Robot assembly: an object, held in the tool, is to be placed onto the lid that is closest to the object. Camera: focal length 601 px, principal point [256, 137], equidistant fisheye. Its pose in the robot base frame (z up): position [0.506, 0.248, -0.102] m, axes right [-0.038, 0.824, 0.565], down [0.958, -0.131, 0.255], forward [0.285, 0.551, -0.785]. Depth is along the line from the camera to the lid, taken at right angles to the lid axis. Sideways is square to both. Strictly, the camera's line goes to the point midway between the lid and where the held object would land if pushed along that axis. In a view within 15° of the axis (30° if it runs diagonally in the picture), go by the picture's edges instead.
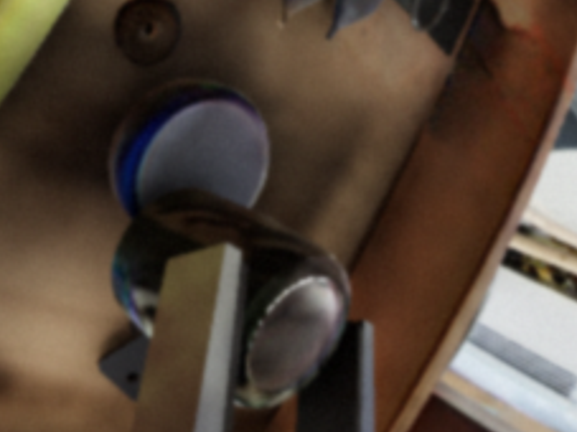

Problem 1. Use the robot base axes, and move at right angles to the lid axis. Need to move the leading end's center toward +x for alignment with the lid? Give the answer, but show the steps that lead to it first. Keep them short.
Move toward the bottom of the picture ≈ -23.3 mm, along [0.73, -0.68, 0.00]
Move away from the viewer ≈ -4.5 mm, along [0.68, 0.73, 0.00]
x: -23.3 × 0.73 + -4.5 × 0.68 = -20.1 mm
Answer: no
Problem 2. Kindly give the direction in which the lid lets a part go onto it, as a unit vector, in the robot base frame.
[0.00, 0.00, -1.00]
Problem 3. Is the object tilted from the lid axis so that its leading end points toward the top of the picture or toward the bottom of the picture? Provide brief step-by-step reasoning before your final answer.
Leading end at [170, 254]
50 mm back along its center line: [297, 326]
If it were straight, that would be at [284, 352]
The difference has a component of 29.0 px toward the top of the picture
At about 4.9 px/mm, that's 29.0 / 4.9 = 5.9 mm
Its back end leans asin(5.9 / 50) = 7° that way, so its leading end points toward the bottom of the picture
Answer: down
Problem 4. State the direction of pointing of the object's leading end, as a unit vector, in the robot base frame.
[0.10, -0.06, -0.99]
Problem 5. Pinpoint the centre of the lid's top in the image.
[204, 169]
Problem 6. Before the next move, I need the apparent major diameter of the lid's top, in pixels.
163 px
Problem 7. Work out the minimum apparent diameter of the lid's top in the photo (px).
133 px
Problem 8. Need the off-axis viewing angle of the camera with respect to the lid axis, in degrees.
35°
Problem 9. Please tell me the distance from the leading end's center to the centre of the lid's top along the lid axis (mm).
4.4 mm
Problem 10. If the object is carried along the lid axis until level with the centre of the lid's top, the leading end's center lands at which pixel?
[163, 247]
